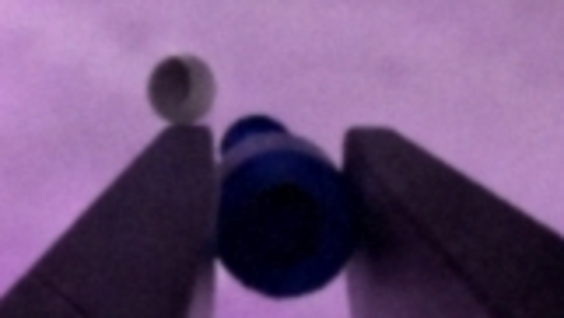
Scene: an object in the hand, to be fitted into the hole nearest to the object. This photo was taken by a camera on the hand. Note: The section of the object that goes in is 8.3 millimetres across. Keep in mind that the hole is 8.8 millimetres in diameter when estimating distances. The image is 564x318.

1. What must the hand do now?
Swing the object's tail end 12° to the right and 6° toward the top of the picture, pivoting on its leading end. Shift the object 1.7 mm to the left and 5.1 mm toward the top of the picture. Then slide it straight in.
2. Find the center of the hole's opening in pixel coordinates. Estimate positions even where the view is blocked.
(182, 89)
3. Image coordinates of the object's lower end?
(256, 151)
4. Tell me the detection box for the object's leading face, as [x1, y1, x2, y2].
[218, 113, 295, 190]
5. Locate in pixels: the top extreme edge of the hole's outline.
(182, 54)
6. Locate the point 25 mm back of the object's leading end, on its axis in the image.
(278, 212)
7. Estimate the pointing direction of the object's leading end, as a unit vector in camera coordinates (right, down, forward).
[0.00, -0.01, 1.00]
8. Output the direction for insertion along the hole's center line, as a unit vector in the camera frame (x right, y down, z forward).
[-0.21, 0.08, 0.97]
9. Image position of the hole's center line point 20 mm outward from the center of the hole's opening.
(223, 99)
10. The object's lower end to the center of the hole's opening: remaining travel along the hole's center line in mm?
Unclear from nearly end-on: roughly 22 to 38 mm. A side view would settle it.
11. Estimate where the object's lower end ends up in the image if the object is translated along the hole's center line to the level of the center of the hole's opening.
(195, 128)
